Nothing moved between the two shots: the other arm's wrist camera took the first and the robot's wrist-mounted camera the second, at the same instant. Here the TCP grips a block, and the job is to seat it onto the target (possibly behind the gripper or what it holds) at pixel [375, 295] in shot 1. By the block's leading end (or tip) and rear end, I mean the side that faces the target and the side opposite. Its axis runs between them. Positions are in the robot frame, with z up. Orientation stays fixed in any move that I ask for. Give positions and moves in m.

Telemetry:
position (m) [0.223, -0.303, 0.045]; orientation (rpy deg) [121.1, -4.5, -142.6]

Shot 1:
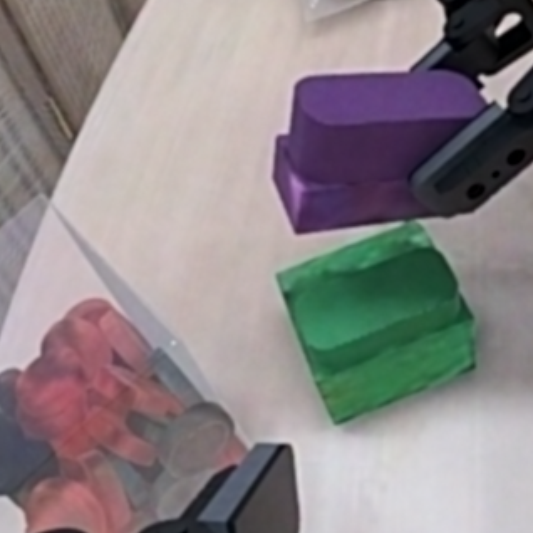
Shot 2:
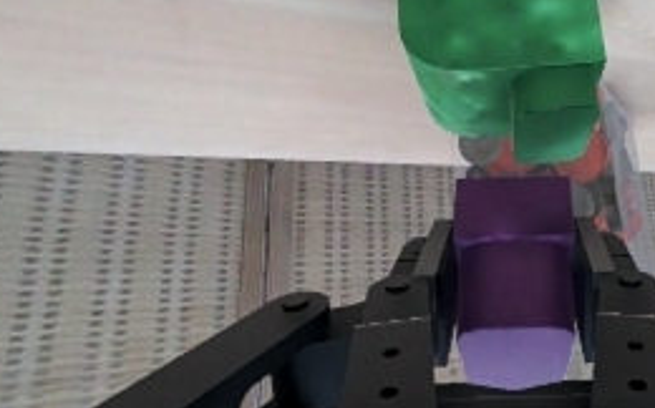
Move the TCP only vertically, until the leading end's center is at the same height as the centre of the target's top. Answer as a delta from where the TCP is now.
[0.000, 0.000, -0.032]
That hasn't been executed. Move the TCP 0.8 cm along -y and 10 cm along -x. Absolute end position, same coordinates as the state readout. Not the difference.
[0.123, -0.311, 0.045]
